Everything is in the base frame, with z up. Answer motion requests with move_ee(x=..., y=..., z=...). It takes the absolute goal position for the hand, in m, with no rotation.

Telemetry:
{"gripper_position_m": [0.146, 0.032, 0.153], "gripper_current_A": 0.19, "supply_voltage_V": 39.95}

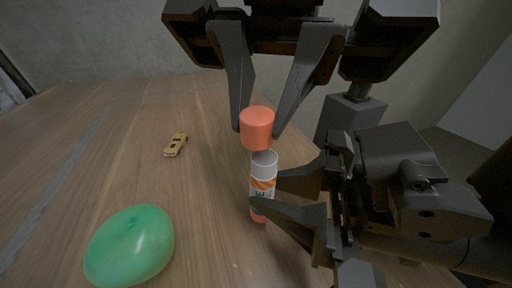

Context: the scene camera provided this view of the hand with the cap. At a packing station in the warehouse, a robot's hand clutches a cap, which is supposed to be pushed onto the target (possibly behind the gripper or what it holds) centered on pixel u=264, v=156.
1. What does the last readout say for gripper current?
0.19 A
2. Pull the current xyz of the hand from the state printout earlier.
[0.146, 0.032, 0.153]
